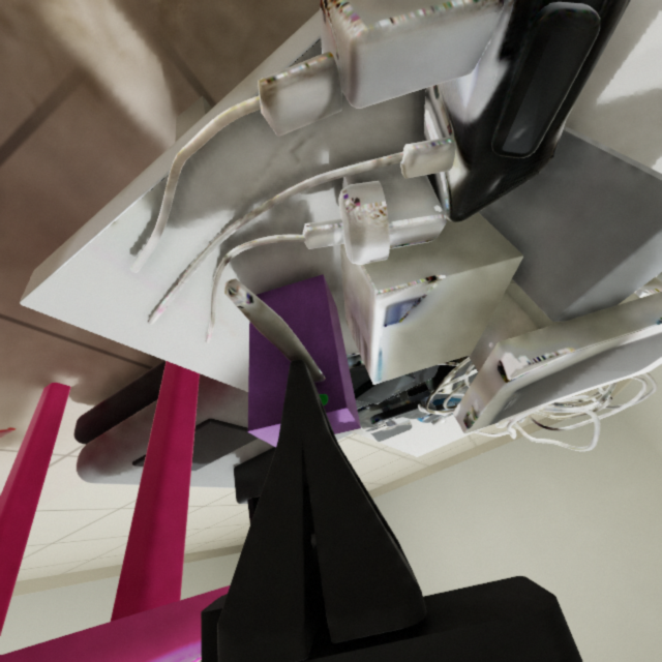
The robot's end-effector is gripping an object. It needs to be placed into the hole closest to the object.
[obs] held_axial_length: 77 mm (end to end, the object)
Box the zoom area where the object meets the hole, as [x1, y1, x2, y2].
[280, 320, 390, 430]
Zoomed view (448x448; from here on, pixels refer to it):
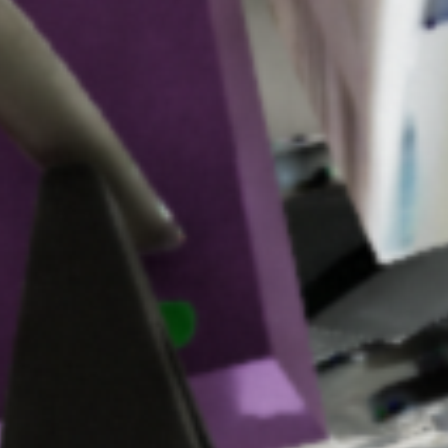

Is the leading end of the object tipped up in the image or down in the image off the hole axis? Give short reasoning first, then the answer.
Leading end at (153, 245)
30 mm back along its center line: (59, 143)
If it were straight, that would be at (60, 123)
The difference has a component of 19.2 px down in the image
At about 9.12 px/mm, that's 19.2 / 9.12 = 2.1 mm
Its back end leans asin(2.1 / 30) = 4° that way, so its leading end points up in the image
So: Up

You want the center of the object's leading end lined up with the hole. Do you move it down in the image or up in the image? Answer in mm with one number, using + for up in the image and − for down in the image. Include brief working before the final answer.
Leading end at (153, 245), hole at (147, 329)
Gap along the axis ≈ 0.2 mm
Pushed straight in, it lands at (153, 246)
Its miss has a component of 82.5 px up in the image
Scale that way ≈ 8.25 px/mm
Offset = 82.5 / 8.25 = 10.0 mm
So: -10.0
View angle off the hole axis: 27 degrees
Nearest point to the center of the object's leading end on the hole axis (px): (147, 328)
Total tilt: 4 degrees
